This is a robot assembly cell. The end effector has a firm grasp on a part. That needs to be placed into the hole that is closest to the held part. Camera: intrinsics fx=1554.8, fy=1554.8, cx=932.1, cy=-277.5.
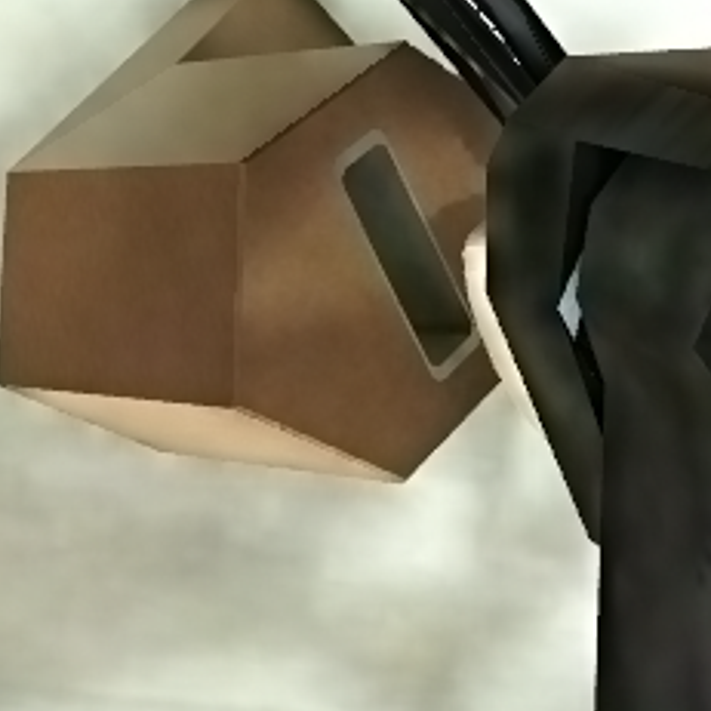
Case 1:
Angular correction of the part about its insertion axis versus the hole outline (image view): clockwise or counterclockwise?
counterclockwise
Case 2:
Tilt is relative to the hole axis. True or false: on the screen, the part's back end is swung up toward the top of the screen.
True
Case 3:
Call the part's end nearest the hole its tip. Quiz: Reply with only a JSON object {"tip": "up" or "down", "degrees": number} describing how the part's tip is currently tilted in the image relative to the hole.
{"tip": "down", "degrees": 6}
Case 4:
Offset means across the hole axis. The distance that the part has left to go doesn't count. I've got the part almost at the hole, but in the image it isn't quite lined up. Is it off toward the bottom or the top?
bottom
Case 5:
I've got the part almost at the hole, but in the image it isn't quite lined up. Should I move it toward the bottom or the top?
top
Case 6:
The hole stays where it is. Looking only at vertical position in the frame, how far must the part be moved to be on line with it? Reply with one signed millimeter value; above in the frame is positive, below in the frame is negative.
+8.0 mm
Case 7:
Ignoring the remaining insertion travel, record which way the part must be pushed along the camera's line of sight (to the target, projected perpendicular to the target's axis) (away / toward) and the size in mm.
Toward, 4.1 mm
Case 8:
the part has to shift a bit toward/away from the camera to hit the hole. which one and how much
toward, 4.1 mm
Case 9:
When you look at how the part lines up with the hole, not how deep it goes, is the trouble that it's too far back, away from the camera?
Yes
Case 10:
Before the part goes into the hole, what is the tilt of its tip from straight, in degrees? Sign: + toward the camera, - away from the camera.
+8°
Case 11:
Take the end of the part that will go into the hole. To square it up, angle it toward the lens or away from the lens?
Away from the lens
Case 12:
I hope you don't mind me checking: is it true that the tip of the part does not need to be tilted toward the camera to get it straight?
Yes
